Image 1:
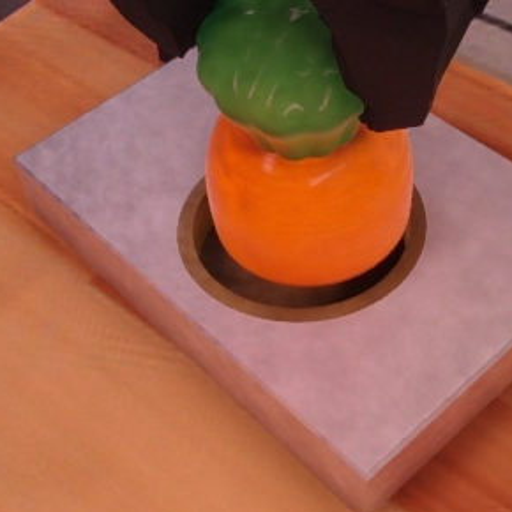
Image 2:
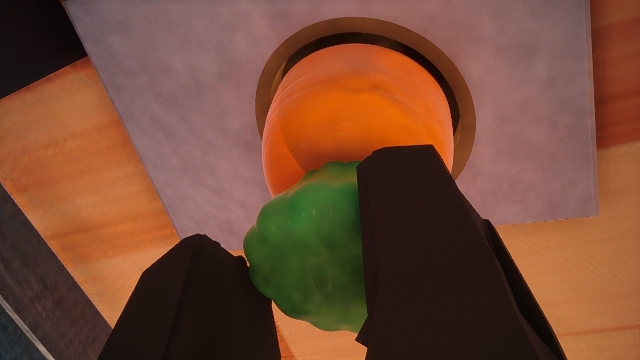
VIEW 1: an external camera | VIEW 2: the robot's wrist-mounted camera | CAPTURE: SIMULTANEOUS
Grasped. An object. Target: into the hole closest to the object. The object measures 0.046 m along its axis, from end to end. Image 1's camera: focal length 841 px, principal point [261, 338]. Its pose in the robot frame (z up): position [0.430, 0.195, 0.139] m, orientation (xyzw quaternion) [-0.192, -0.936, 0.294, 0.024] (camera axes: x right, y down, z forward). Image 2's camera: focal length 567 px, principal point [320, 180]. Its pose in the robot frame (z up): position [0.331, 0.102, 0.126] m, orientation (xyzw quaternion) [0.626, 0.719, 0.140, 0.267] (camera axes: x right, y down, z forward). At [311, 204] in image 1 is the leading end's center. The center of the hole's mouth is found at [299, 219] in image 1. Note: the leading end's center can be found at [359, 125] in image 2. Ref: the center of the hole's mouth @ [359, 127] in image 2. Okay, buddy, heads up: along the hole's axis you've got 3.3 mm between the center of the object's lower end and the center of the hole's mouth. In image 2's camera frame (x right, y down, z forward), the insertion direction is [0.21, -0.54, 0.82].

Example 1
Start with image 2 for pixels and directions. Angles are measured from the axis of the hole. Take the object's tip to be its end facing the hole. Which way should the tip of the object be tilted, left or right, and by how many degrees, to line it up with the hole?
Right, 5 degrees
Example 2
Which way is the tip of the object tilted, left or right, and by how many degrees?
Left, 5 degrees
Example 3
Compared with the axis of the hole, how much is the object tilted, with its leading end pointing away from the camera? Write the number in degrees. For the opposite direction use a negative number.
-4
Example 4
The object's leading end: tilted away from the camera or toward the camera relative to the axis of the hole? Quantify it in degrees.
4 degrees toward
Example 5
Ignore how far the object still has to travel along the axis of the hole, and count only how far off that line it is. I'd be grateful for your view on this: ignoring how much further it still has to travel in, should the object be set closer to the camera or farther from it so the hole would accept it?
farther
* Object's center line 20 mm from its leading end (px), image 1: [304, 132]
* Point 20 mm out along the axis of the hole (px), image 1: [296, 141]
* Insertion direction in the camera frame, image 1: [0.07, 0.56, 0.83]
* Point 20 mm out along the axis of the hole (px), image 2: [343, 176]
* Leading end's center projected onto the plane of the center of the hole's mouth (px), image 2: [361, 118]
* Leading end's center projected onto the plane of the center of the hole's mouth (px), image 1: [311, 216]
